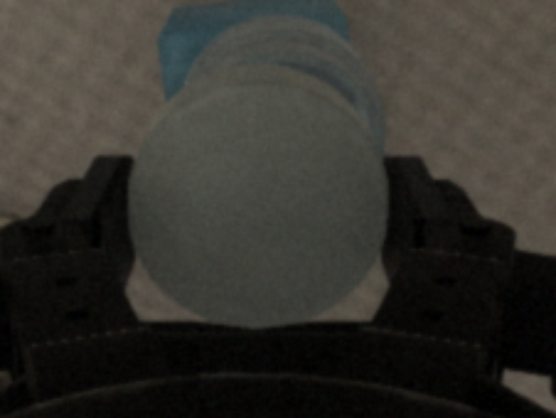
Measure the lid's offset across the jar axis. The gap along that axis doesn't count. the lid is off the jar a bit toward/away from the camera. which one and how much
away, 1.9 mm
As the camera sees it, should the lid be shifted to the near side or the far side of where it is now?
the near side
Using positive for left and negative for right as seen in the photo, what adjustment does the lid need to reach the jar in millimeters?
-5.9 mm
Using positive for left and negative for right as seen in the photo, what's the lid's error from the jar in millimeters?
+5.9 mm
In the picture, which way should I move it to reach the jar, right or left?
right
